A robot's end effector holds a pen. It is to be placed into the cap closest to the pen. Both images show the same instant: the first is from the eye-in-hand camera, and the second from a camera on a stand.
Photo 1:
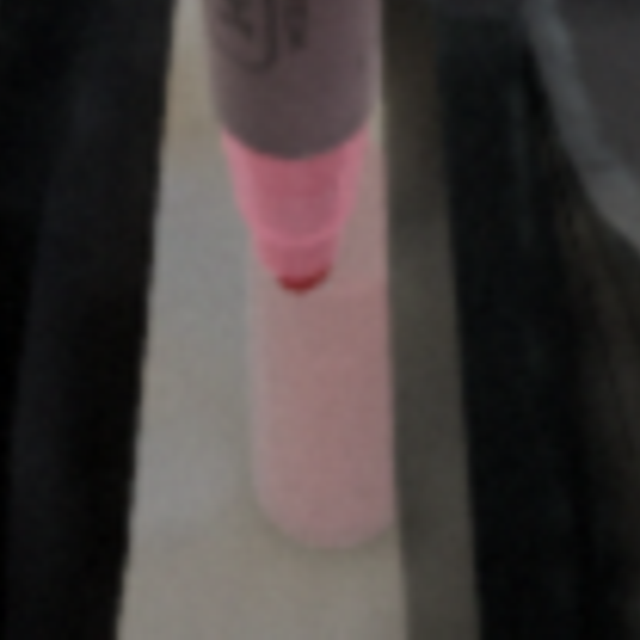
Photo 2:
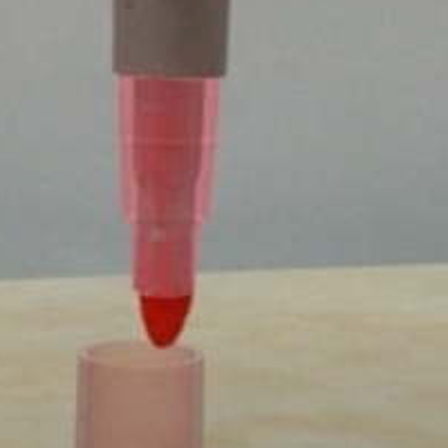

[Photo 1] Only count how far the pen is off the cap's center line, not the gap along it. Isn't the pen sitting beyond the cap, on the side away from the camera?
No
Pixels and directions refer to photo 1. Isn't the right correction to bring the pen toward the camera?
No
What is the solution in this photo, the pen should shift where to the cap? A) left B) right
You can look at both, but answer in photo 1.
B
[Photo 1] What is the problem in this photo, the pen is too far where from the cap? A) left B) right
A
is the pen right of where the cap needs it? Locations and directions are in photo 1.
no
